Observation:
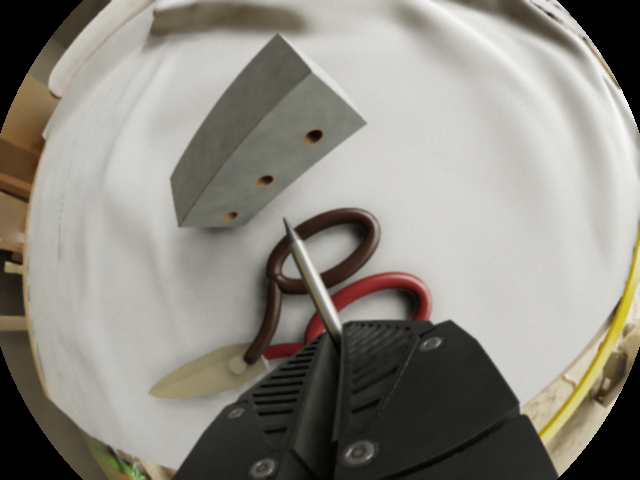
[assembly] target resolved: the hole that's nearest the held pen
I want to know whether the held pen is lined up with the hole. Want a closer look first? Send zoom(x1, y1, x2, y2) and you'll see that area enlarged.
zoom(230, 140, 360, 270)
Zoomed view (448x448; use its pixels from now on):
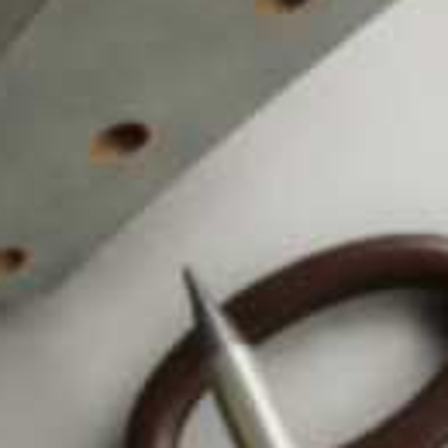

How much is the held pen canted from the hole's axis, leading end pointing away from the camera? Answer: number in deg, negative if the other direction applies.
3

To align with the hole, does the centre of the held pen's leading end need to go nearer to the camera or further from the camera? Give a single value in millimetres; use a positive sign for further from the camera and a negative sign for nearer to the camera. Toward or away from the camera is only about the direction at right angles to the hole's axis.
-0.1

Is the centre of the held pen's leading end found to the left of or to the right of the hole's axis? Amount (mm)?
Right, 1.9 mm

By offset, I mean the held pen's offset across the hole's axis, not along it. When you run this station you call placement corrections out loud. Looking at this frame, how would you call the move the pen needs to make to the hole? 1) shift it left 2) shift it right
1

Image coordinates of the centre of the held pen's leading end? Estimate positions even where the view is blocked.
(185, 265)

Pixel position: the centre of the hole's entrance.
(119, 142)

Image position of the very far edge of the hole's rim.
(125, 156)

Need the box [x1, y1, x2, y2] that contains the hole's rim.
[90, 122, 149, 160]

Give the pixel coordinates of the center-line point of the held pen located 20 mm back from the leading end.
(245, 399)

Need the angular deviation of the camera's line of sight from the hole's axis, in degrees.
59 deg

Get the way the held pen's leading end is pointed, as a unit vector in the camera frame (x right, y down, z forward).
[-0.42, -0.87, 0.26]

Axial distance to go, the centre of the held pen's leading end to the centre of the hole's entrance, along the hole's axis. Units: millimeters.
21.4 mm

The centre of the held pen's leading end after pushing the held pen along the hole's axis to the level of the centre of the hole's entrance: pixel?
(132, 137)
